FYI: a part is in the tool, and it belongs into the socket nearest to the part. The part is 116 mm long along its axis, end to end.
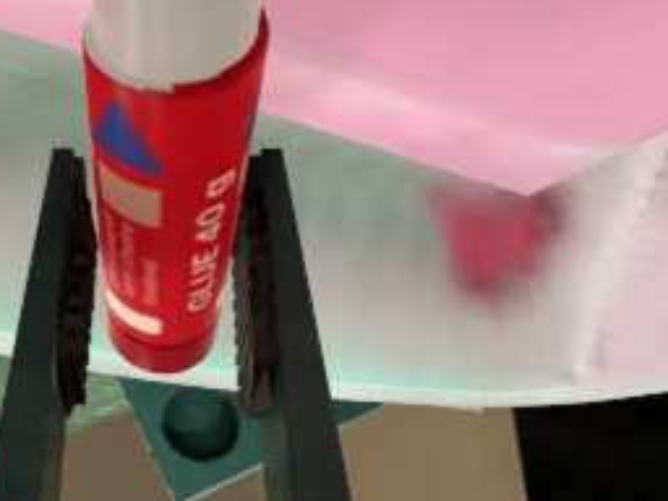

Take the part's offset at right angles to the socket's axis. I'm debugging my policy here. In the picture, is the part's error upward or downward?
Upward

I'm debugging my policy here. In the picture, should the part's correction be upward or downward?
Downward

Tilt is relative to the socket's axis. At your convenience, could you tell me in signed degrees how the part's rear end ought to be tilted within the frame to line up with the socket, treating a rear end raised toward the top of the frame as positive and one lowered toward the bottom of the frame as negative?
-12°

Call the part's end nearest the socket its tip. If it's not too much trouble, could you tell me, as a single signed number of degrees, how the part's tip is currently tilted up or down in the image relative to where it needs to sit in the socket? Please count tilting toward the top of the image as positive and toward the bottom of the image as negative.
-12°

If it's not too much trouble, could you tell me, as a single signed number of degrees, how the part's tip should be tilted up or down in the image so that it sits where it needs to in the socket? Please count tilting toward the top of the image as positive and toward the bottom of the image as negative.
+12°

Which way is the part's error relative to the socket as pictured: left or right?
Left

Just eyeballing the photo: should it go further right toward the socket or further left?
It should go further right.
